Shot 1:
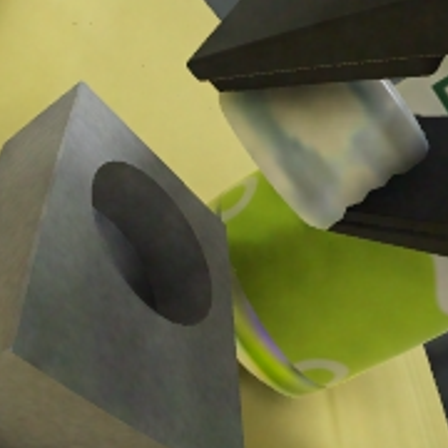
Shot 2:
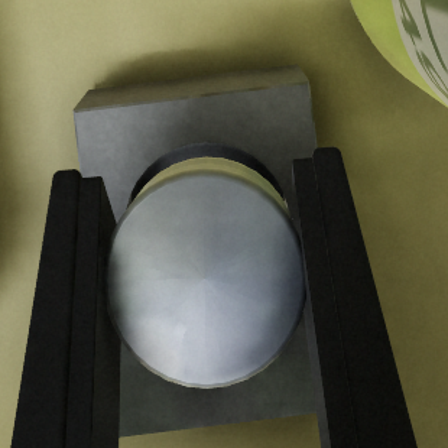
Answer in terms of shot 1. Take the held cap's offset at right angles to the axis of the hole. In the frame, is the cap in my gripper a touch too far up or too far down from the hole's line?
up
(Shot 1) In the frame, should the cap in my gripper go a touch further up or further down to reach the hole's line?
down
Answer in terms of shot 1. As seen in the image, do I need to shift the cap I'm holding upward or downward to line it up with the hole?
downward
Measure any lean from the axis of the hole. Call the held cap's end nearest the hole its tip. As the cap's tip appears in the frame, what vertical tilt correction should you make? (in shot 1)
Tip tilted up
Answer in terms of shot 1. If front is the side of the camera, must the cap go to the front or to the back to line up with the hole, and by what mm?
To the front, 3.7 mm.
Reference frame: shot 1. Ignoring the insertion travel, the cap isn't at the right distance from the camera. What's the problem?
It's too far from the camera.
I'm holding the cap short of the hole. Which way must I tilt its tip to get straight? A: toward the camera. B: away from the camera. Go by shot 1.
B
